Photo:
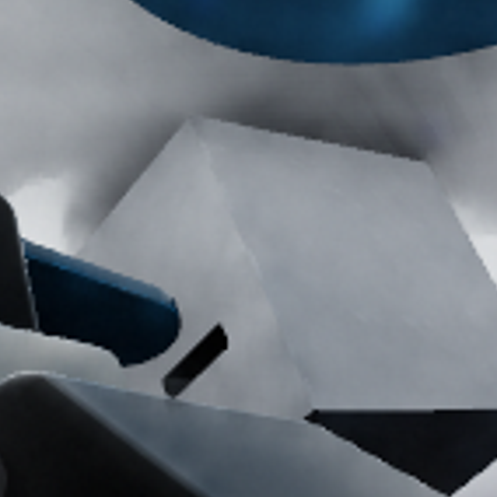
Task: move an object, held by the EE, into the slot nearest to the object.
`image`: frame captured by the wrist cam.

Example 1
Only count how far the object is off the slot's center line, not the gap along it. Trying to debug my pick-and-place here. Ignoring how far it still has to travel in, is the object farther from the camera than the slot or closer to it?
Closer
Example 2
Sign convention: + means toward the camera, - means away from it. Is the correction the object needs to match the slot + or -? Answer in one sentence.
The correction is -.
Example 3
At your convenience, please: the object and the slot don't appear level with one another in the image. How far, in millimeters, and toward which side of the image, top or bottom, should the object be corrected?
Toward the bottom, 2.6 mm
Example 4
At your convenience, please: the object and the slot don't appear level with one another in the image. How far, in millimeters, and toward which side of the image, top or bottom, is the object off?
Toward the top, 2.6 mm
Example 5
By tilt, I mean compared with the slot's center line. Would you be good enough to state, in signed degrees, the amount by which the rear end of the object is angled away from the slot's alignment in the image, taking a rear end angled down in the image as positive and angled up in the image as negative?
-11°
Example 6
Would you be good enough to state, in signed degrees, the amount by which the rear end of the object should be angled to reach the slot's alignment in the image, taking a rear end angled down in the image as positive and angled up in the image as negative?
+11°
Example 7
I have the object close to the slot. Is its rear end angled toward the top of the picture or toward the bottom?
Top
